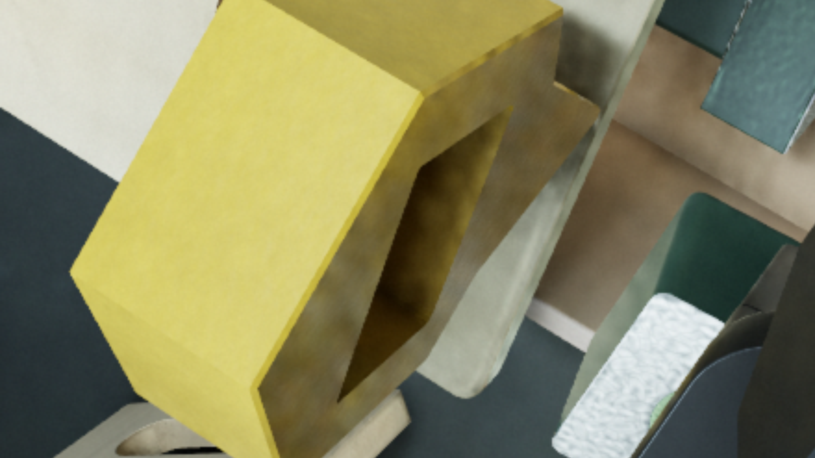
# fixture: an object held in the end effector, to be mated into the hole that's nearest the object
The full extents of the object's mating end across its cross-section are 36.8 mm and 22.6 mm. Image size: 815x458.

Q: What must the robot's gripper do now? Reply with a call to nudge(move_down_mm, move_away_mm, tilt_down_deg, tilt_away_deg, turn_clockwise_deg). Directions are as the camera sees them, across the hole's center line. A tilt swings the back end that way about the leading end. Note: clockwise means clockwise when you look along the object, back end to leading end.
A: nudge(6.1, -5.0, 4, -13, 9)
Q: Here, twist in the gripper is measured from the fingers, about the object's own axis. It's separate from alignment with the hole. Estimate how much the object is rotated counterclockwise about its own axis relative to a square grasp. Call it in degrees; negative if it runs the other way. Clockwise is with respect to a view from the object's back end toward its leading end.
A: +8.9
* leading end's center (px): (617, 318)
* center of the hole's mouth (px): (425, 253)
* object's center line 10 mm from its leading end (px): (681, 351)
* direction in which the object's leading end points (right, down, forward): [-0.89, -0.46, -0.07]
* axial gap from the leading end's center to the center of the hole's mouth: 26.3 mm
